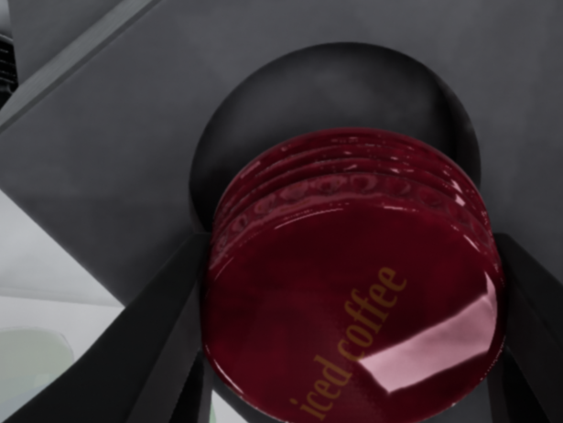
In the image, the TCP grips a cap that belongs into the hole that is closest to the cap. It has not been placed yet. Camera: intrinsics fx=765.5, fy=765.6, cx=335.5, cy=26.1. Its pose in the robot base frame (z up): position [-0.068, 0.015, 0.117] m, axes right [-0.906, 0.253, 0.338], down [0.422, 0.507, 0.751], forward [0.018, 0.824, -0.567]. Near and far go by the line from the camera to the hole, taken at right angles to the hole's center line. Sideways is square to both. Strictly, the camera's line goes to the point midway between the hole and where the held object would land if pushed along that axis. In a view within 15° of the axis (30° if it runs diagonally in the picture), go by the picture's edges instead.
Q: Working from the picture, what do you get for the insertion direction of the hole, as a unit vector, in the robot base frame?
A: [0.12, 0.65, -0.75]

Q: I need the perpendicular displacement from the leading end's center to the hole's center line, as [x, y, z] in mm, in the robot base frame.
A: [-1.8, -3.6, -3.4]

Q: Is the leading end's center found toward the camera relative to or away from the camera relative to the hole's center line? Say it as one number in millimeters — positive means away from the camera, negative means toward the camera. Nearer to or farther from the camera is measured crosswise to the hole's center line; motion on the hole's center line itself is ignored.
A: 4.9

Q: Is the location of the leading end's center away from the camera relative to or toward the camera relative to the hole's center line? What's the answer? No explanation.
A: Away

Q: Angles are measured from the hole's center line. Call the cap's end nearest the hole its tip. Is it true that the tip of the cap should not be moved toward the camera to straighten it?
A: Yes

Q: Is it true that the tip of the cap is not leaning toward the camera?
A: No

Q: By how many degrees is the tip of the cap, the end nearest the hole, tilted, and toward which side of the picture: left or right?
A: 15° to the right
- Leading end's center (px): (350, 237)
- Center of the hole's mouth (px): (340, 188)
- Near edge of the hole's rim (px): (276, 58)
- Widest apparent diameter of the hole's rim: 299 px
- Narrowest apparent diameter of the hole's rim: 273 px
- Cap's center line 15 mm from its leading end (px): (353, 319)
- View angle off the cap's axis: 40 deg
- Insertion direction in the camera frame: [-0.19, -0.18, 0.96]
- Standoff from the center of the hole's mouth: 5.2 mm
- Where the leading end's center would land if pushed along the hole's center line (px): (342, 221)
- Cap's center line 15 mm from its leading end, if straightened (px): (376, 293)
